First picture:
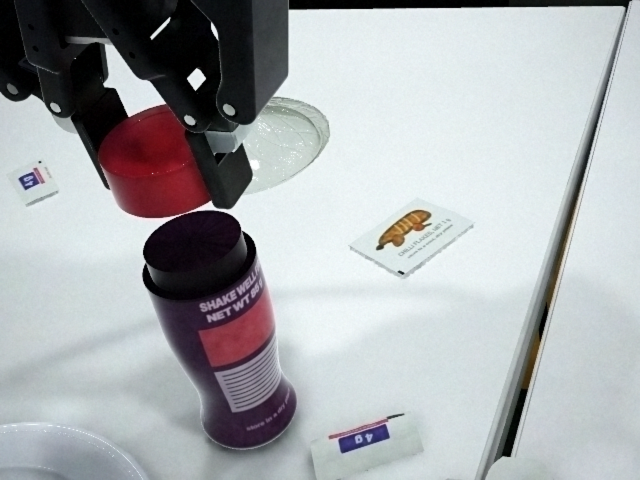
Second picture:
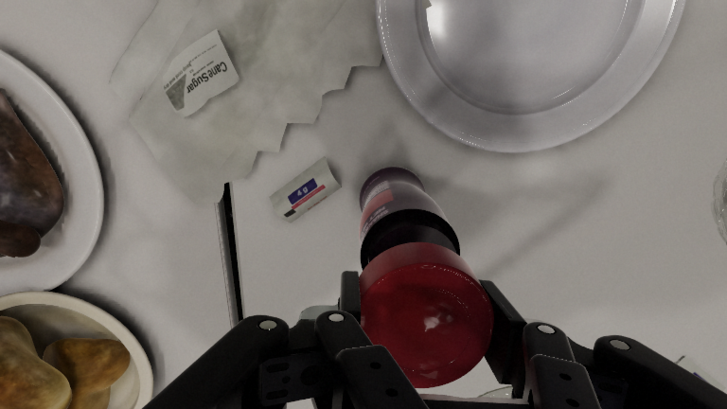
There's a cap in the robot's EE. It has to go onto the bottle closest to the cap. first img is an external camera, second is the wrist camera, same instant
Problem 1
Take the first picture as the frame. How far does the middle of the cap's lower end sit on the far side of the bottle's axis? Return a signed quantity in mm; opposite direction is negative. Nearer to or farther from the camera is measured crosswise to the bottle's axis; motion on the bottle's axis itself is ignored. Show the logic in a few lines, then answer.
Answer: The first picture: leading end at (175, 178), bottle at (191, 240)
The second picture: leading end at (416, 301), bottle at (413, 266)
Let g be the gap along the axis, d the offset away from the first picture's camera, and s the offset to the right in the first picture
s ≈ 1.7 mm
In the first picture it looks 25.0 mm out along the axis: 0.83 g + 0.56 d = 25.0
In the second picture it looks 13.0 mm out along the axis: 0.47 g + 0.82 d + 0.32 s = 13.0
Solving: g = 32.4 mm, d = -3.4 mm
So: -3.4

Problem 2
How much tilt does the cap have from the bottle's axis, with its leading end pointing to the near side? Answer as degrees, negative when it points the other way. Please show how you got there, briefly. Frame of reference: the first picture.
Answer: Leading end at (175, 178)
20 mm back along its center line: (160, 136)
If it were straight, that would be at (160, 134)
The difference has a component of 1.2 px to the near side
At about 1.22 px/mm, that's 1.2 / 1.22 = 1.0 mm
Its rear end leans asin(1.0 / 20) = 3° that way, so its leading end points to the far side
So: -3
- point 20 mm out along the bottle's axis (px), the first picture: (178, 201)
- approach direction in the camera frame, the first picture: [0.18, 0.79, 0.59]
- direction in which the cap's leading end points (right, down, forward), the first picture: [0.19, 0.75, 0.63]
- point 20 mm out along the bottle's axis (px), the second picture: (420, 288)
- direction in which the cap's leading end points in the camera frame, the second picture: [-0.01, -0.26, 0.96]
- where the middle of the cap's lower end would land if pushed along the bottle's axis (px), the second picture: (405, 263)
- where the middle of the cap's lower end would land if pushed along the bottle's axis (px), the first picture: (197, 243)
